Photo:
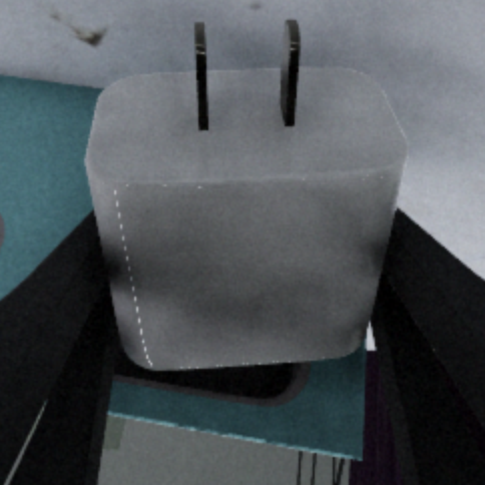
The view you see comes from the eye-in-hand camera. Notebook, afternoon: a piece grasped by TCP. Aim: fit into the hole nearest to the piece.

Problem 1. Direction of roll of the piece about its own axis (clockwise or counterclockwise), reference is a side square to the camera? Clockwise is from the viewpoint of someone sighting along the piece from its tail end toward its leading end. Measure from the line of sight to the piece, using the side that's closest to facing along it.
counterclockwise
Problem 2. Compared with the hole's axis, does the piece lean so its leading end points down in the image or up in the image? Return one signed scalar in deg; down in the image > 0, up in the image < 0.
+23
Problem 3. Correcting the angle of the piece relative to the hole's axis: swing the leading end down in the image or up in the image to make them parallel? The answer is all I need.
up
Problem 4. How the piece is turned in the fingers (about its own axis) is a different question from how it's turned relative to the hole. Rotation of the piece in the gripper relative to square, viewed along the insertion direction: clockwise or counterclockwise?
Counterclockwise
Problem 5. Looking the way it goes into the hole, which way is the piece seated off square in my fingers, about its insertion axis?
Counterclockwise
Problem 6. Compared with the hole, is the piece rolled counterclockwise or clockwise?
counterclockwise
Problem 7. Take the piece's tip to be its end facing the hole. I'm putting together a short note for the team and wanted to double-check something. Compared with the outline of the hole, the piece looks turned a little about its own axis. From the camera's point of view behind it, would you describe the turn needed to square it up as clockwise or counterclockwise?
Clockwise
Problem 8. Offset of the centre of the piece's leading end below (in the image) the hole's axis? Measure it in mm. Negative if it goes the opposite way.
+0.5
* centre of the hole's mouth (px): (189,308)
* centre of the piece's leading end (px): (242,304)
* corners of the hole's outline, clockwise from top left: (97,224), (310,257), (297,406), (57,364)
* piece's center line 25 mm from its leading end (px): (243,220)
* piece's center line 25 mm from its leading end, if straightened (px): (244,273)
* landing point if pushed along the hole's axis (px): (242,311)
